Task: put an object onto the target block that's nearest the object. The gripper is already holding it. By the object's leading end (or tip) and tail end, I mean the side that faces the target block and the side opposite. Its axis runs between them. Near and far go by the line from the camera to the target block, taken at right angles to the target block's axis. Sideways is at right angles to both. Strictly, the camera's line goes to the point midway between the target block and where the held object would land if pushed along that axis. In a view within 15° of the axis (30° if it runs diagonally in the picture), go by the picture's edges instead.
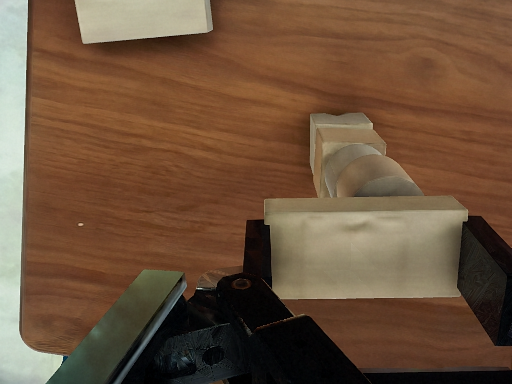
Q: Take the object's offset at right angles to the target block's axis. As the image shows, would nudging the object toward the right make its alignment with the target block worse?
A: No
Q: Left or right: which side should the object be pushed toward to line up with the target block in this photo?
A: right
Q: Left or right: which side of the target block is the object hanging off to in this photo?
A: left
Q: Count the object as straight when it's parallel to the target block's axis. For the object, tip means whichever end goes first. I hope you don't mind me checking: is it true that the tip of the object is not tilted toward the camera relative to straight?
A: Yes
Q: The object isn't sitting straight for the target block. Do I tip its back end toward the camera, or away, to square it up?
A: Away
